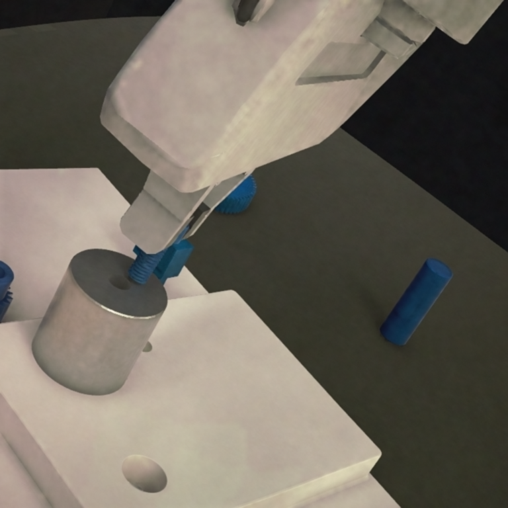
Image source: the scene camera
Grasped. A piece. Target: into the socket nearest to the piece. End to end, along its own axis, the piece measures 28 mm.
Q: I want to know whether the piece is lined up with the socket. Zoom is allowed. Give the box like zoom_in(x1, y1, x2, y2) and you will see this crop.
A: zoom_in(80, 230, 180, 330)
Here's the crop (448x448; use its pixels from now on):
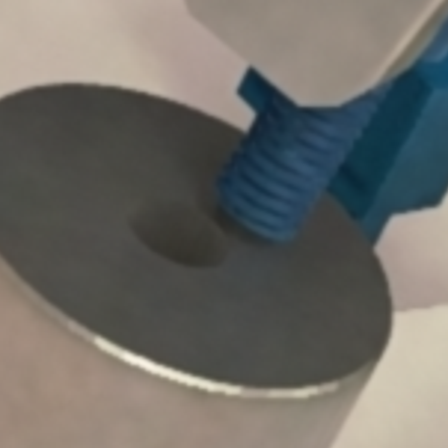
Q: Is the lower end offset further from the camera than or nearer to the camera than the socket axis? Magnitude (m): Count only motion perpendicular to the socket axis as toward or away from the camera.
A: 0.006 m further
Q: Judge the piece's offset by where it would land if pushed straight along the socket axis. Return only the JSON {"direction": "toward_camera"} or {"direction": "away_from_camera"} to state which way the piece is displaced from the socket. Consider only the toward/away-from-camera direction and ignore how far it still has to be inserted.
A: {"direction": "away_from_camera"}
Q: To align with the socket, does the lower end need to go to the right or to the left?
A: left
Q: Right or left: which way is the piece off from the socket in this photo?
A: It's off to the right.
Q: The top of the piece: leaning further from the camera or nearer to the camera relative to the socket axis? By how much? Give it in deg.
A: 9° further
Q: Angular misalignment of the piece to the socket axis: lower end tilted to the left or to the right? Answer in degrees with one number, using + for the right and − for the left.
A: -4
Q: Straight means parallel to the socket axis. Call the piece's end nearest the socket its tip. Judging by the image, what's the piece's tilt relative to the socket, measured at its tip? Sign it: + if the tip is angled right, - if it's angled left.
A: -4°
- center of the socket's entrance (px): (179, 232)
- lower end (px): (252, 212)
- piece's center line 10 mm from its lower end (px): (312, 116)
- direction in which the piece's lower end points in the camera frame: [-0.53, 0.79, 0.31]
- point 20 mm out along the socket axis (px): (277, 42)
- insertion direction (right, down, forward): [-0.45, 0.76, 0.46]
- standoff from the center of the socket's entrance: 0.001 m
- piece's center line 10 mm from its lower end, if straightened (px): (300, 119)
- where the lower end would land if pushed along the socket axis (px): (246, 222)
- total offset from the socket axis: 0.008 m
